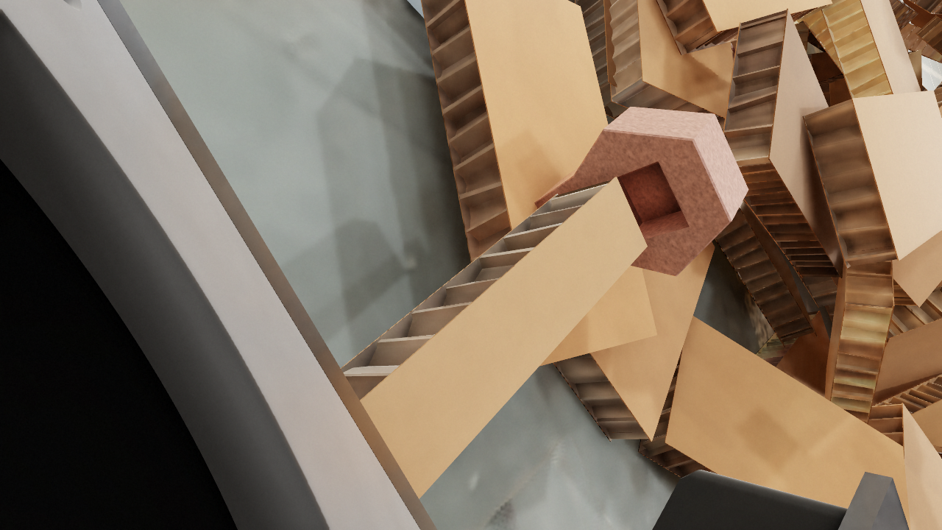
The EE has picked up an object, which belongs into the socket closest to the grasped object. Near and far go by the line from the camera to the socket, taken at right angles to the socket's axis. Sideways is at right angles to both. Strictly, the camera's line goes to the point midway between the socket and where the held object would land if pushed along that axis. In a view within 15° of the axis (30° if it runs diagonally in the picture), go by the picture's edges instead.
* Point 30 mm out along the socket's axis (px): (609,242)
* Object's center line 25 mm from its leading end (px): (561,255)
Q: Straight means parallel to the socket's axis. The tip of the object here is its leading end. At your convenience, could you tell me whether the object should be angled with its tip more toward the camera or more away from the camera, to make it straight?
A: Away
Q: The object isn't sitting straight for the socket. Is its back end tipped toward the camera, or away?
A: Away
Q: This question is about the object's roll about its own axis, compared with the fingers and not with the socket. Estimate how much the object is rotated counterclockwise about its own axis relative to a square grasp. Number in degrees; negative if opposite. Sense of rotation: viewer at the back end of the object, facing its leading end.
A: +1
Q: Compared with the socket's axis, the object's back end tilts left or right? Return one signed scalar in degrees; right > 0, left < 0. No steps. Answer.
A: -3
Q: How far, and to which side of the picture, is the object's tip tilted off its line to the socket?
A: 3° to the right
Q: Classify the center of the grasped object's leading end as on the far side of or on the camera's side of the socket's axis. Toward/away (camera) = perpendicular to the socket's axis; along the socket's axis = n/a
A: Camera's side
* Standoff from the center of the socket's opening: 24.1 mm
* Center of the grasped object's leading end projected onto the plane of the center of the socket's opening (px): (625,191)
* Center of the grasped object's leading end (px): (600,219)
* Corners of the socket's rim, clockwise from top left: (594,185), (658,161), (689,226), (625,245)
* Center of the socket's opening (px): (640,205)
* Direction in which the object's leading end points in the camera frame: [0.63, -0.51, 0.59]
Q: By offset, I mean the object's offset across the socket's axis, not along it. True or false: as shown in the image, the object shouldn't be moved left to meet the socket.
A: True
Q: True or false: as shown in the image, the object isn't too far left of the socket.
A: False
